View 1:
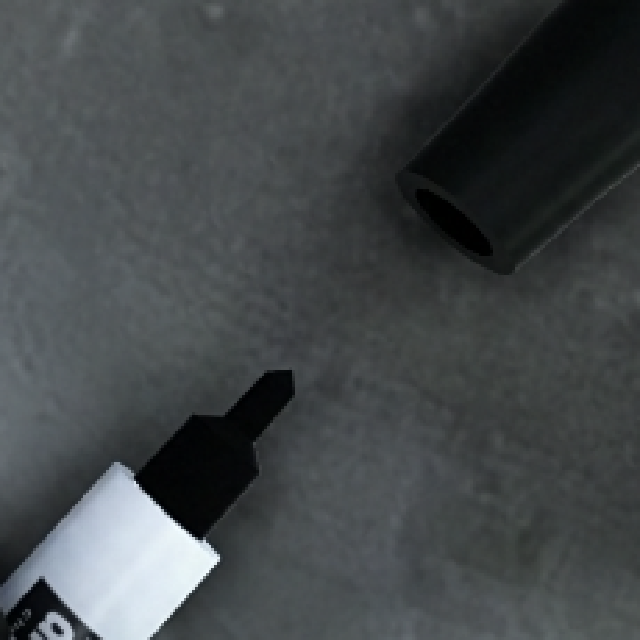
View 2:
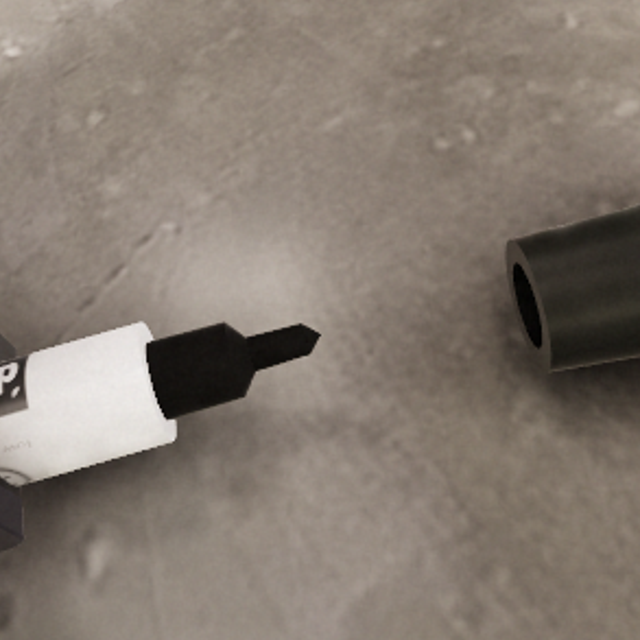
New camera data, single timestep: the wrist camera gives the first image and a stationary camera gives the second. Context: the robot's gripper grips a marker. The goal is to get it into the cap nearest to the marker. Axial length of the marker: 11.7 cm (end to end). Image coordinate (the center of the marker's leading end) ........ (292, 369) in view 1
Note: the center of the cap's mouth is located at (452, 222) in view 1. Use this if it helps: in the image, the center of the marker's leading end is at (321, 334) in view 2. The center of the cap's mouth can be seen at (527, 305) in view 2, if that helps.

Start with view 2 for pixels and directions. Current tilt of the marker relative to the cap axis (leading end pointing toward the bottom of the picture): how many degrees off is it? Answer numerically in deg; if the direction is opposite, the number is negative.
-3
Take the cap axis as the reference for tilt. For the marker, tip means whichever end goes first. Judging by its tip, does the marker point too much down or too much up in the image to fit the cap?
up
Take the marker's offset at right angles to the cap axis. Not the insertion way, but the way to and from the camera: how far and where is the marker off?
1.2 mm too close to the camera
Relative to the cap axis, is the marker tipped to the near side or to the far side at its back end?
Near side
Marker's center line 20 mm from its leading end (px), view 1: (172, 502)
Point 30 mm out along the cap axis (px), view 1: (259, 405)
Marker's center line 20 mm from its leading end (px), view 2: (165, 378)
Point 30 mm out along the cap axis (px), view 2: (283, 358)
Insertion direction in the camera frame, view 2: [0.97, -0.23, -0.12]
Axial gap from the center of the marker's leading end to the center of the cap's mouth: 24.7 mm
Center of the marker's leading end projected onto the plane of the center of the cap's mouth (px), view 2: (524, 289)
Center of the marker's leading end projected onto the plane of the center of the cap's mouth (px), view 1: (454, 216)
